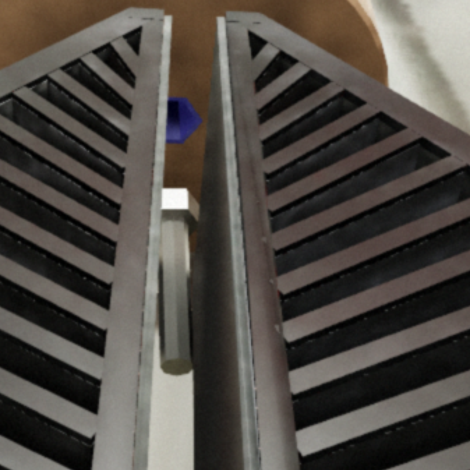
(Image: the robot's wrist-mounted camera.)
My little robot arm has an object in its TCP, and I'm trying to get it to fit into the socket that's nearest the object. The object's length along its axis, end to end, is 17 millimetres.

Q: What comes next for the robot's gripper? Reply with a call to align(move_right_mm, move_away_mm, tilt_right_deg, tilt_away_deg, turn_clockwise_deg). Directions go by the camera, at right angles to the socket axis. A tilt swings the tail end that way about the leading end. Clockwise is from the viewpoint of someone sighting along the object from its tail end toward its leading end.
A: align(-0.2, 0.0, 0, -1, 0)
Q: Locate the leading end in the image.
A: (171, 204)
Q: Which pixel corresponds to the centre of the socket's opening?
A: (166, 120)
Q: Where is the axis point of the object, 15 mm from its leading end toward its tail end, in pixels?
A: (176, 345)
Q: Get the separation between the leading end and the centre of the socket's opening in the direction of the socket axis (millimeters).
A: 11.1 mm
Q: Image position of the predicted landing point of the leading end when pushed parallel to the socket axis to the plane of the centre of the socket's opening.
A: (168, 120)
